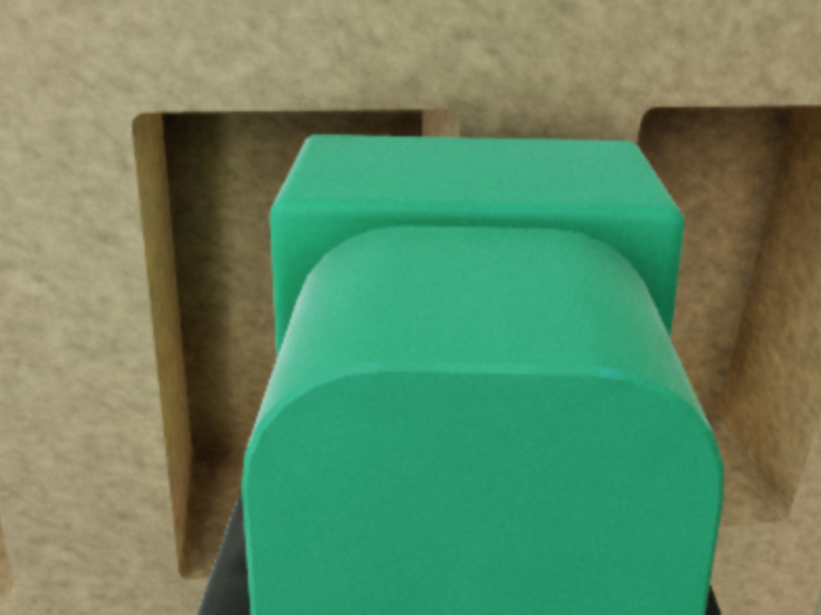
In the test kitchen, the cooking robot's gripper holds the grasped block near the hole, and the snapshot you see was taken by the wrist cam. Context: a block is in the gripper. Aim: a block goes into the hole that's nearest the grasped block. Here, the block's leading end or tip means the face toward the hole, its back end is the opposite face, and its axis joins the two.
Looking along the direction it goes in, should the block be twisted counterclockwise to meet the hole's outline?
No.
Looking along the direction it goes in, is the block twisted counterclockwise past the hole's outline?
Yes.
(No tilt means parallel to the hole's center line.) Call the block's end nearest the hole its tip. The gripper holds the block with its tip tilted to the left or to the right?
The tip is tilted to the right.
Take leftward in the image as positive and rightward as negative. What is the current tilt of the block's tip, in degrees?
-9.4°
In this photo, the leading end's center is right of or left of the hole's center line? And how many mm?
16.0 mm right
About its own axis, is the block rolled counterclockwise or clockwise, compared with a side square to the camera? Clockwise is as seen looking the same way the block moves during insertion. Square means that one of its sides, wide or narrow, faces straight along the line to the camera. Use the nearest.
Clockwise
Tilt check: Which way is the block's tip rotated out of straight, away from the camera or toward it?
The tip is rotated 7.7° away from the camera.
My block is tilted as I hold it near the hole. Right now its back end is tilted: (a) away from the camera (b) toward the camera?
b
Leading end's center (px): [462, 422]
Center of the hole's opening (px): [305, 371]
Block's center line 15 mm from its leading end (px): [464, 518]
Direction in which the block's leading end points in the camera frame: [0.01, -0.36, 0.93]
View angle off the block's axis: 34.2°
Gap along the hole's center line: 12.0 mm
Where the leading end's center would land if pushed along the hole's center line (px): [443, 354]
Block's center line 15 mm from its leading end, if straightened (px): [493, 531]
